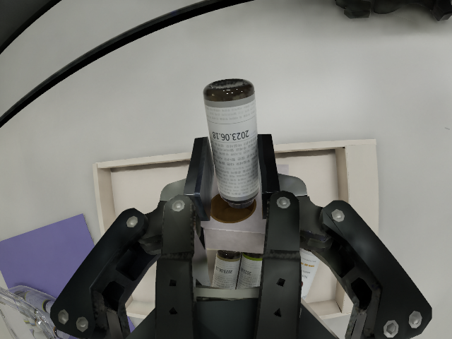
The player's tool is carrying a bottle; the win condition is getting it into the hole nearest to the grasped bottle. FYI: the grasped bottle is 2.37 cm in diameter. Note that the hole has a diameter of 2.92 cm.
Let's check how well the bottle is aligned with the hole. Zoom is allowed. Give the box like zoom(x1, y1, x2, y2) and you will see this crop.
zoom(140, 30, 390, 280)
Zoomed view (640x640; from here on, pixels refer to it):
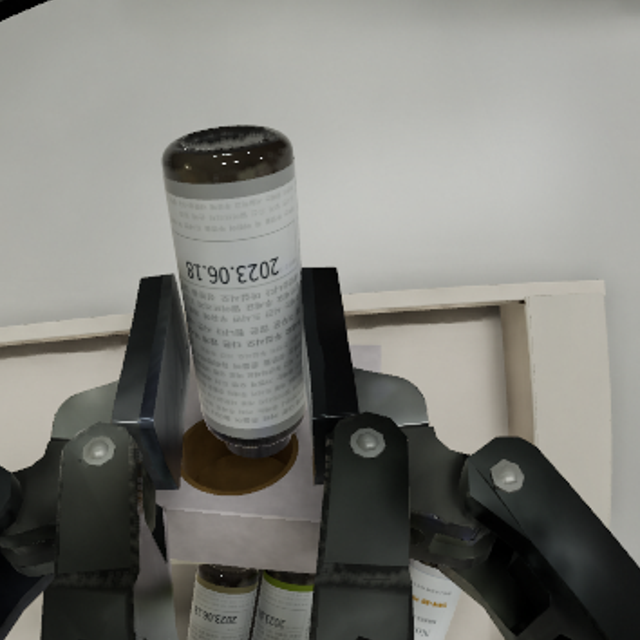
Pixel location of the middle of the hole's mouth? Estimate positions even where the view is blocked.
(236, 449)
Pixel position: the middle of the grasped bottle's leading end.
(257, 434)
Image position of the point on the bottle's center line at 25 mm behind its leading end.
(248, 345)
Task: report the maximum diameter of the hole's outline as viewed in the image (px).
113 px
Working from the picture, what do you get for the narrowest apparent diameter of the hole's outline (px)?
77 px
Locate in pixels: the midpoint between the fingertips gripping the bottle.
(245, 306)
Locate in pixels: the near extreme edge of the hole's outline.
(241, 490)
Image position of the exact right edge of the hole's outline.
(292, 441)
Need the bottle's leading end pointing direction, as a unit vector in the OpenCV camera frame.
[0.11, 0.82, 0.57]
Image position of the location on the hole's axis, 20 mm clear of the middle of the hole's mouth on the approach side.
(226, 388)
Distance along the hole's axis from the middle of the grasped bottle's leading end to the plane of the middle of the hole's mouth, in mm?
12 mm
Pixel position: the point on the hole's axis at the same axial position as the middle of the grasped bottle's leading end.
(230, 413)
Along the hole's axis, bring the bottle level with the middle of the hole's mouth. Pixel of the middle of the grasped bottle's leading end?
(261, 470)
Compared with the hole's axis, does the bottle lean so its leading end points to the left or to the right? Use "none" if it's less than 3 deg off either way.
none
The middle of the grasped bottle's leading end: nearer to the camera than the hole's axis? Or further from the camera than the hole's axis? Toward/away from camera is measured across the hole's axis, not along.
nearer
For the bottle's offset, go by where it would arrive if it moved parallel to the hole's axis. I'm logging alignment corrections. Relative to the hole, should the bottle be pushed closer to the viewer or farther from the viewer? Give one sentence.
It should be pushed farther from the viewer.
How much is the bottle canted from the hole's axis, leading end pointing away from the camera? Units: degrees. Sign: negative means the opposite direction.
0.0
